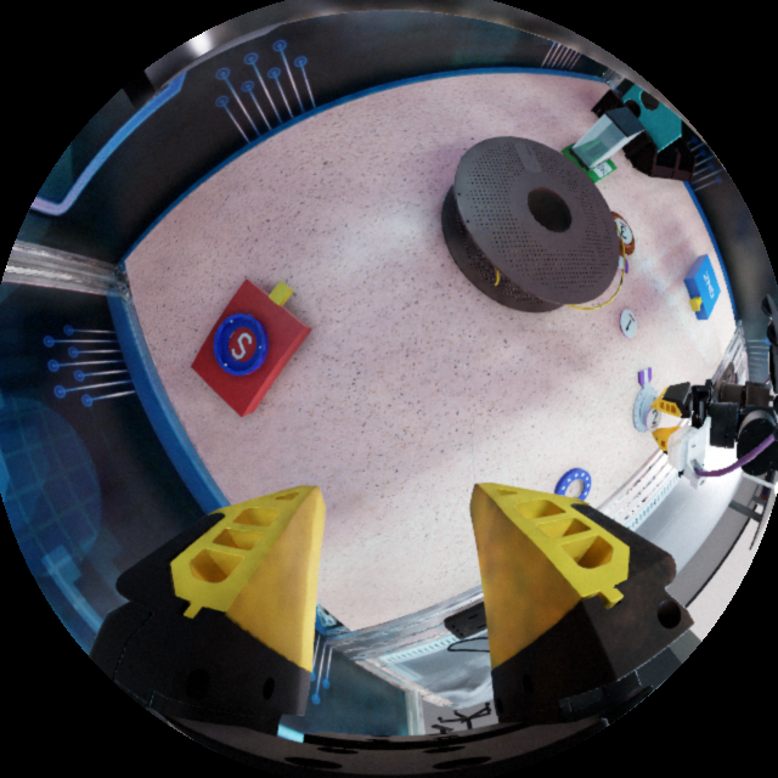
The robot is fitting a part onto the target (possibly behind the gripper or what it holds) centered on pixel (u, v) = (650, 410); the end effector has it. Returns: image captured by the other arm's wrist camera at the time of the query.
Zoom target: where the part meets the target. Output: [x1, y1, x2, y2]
[570, 350, 700, 480]
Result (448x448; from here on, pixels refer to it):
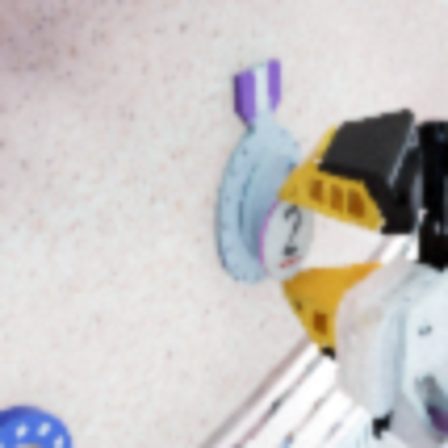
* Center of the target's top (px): (278, 207)
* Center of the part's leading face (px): (285, 234)
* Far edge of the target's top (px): (303, 214)
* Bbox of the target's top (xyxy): [249, 153, 304, 260]
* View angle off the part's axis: 52.6°
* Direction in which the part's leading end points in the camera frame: [0.07, -0.16, 0.98]

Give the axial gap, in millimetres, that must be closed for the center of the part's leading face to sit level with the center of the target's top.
Can't tell exactly at this size: probably 0 to 48 mm. A closer look would help.

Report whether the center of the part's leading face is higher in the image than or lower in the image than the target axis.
Lower

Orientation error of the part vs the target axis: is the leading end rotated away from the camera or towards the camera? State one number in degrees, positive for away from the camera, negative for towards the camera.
4.1

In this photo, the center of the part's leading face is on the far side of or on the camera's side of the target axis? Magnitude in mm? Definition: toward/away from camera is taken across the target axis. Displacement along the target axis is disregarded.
Hard to tell from this view: somewhere between 6.0 mm to the camera's side and 10.0 mm to the far side. I'd look again from closer, or from another side.
